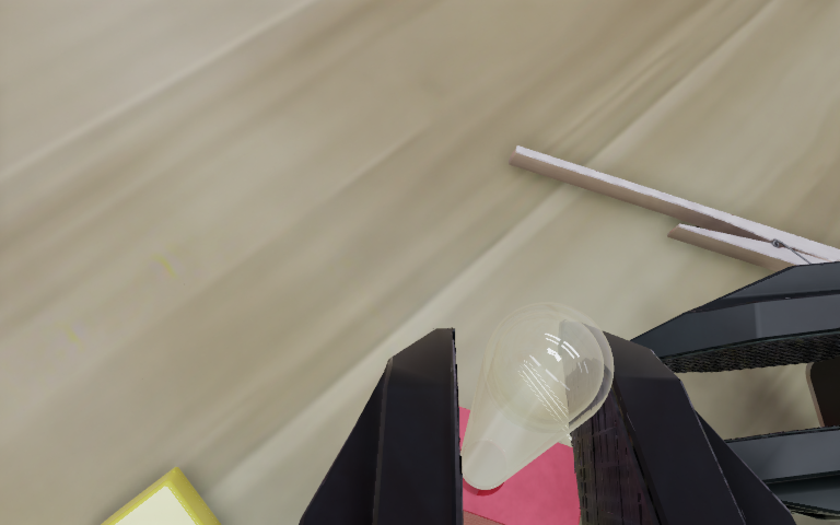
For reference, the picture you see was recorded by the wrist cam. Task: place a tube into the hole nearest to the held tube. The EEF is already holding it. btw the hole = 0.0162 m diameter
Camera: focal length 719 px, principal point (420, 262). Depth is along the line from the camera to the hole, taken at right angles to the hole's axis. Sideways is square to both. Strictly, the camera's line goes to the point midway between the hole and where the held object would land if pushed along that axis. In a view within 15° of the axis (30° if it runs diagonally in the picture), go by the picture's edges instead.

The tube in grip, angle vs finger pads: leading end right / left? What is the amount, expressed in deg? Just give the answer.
1° right

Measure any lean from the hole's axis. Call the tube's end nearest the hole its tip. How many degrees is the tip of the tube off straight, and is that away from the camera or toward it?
14°, away from the camera

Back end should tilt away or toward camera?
away
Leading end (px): (484, 463)
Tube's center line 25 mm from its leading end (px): (488, 456)
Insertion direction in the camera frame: [-0.20, 0.39, 0.90]
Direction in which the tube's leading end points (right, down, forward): [0.04, 0.33, 0.94]
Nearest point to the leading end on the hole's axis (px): (485, 465)
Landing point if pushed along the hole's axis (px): (480, 465)
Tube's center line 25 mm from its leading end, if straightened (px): (510, 449)
